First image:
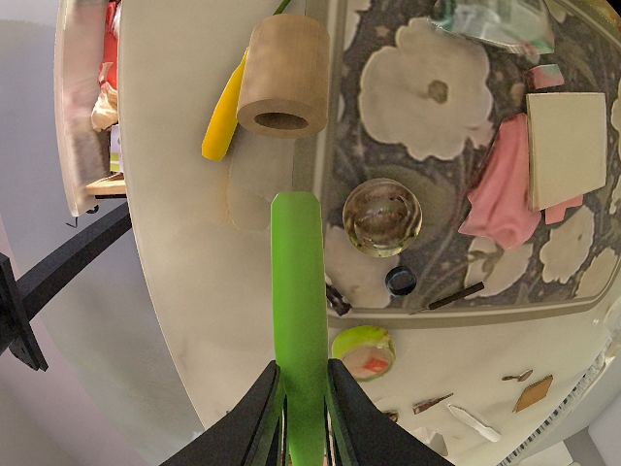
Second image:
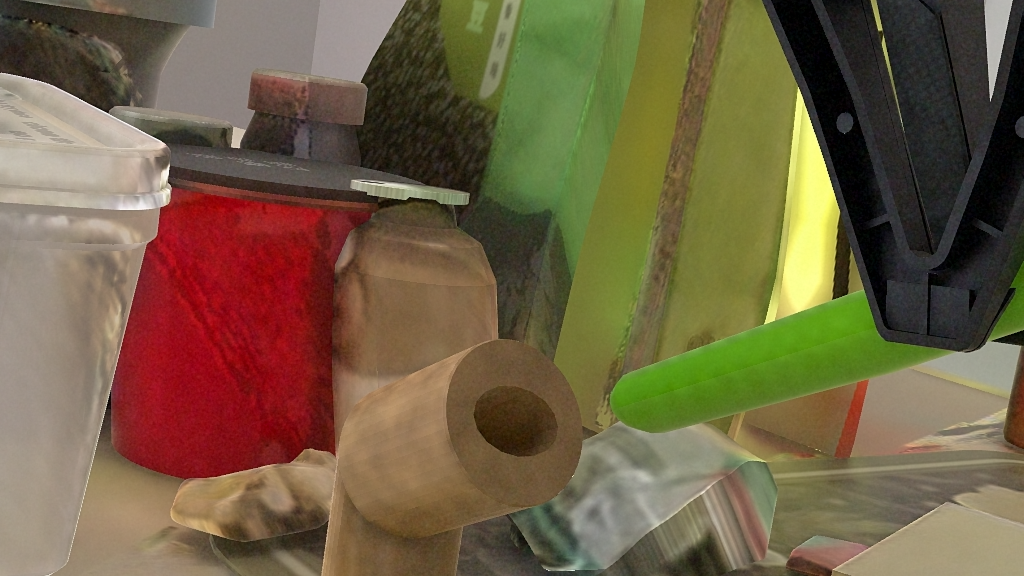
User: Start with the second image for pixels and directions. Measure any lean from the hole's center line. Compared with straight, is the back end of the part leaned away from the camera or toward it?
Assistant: Away from the camera
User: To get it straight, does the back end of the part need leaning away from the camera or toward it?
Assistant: Toward the camera
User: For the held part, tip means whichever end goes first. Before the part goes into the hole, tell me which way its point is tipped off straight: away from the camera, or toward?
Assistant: Toward
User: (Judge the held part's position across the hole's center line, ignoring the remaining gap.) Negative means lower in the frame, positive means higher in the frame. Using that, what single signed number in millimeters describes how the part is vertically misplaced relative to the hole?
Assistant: -4 mm
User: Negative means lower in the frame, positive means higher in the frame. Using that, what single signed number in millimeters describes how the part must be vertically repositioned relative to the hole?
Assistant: +4 mm
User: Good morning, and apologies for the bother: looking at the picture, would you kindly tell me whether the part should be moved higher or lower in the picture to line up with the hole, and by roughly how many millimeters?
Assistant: Higher, by 4 mm
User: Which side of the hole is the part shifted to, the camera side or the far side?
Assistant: The far side, 6 mm.
